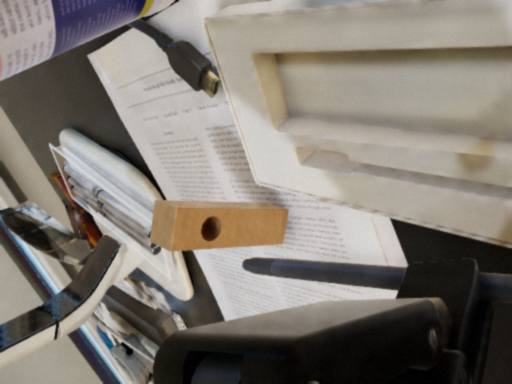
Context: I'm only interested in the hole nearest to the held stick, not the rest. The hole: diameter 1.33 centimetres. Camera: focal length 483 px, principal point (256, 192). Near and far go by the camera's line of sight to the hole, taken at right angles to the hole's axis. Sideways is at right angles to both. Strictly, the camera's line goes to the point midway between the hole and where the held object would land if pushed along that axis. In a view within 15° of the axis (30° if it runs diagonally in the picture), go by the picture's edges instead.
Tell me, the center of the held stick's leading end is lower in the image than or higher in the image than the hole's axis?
Lower
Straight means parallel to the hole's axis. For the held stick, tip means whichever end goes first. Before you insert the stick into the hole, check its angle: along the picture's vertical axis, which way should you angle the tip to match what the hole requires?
Up
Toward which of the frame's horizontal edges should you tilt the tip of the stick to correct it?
Toward the top edge
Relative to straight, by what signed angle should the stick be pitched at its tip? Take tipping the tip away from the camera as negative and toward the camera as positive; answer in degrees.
+7°
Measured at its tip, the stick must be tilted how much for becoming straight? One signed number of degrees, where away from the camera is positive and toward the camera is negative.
-7°
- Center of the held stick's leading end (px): (244, 264)
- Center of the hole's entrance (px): (211, 228)
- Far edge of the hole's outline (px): (220, 232)
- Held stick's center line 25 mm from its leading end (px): (282, 268)
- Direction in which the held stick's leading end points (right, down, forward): [-0.68, 0.05, 0.73]
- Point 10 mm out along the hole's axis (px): (223, 233)
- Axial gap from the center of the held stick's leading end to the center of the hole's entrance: 29.8 mm
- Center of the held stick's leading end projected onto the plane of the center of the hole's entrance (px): (206, 247)
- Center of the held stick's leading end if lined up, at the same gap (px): (250, 244)
